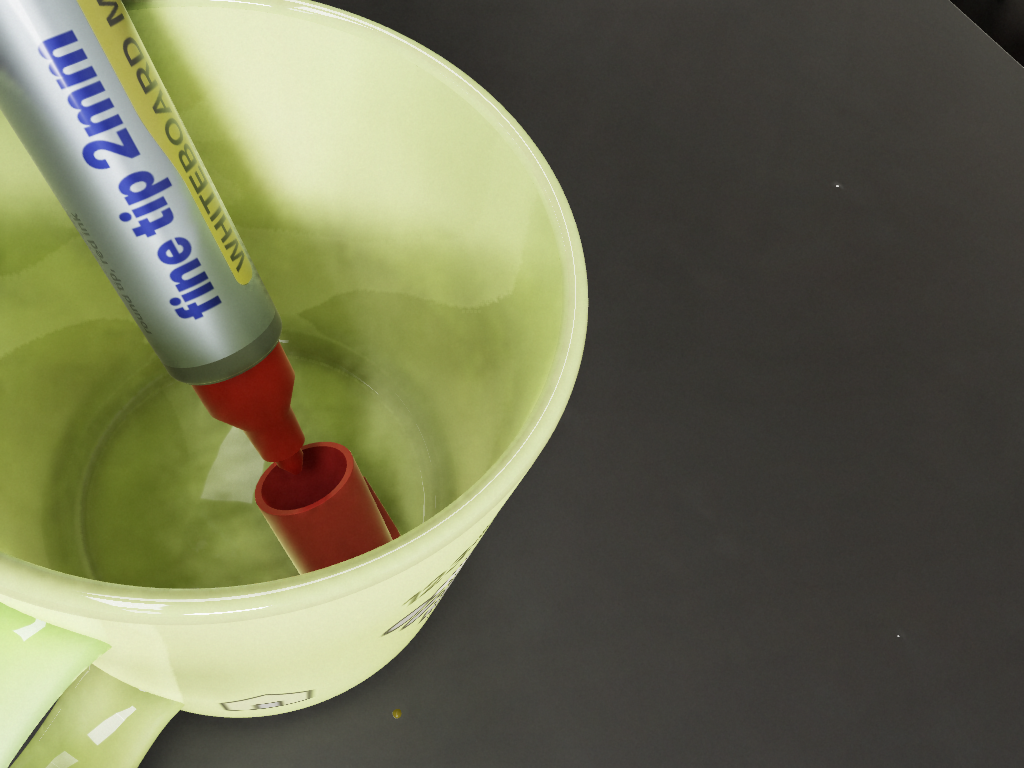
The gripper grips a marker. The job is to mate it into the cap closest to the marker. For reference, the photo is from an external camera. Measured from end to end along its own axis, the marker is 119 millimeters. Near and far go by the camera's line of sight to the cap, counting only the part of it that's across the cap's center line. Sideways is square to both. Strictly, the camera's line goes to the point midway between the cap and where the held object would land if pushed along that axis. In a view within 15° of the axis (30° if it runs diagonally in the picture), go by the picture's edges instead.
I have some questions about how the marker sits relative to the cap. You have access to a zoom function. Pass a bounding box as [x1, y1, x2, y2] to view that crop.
[150, 340, 400, 590]
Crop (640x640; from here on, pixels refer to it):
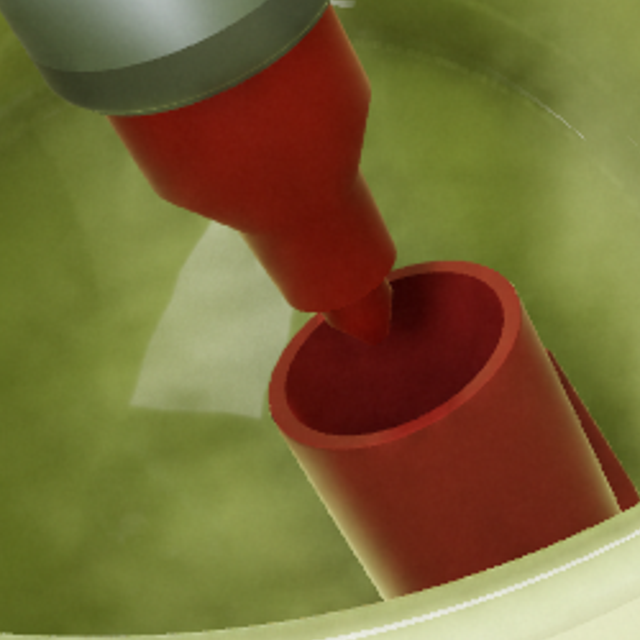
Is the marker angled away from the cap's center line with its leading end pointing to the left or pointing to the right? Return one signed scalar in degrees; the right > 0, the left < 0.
0.6
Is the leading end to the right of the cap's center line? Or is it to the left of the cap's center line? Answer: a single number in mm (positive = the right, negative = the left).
-1
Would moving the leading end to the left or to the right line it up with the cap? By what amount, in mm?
Right, 1 mm
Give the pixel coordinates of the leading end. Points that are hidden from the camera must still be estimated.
(379, 339)
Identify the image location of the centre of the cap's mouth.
(394, 349)
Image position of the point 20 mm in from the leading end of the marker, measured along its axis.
(247, 107)
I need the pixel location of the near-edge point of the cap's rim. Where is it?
(428, 412)
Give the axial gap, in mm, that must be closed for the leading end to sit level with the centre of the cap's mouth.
1 mm
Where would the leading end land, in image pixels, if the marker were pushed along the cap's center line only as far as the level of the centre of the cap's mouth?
(386, 352)
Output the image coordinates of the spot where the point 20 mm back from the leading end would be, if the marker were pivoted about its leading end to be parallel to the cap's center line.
(250, 104)
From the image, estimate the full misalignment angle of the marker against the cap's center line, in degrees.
0.9°
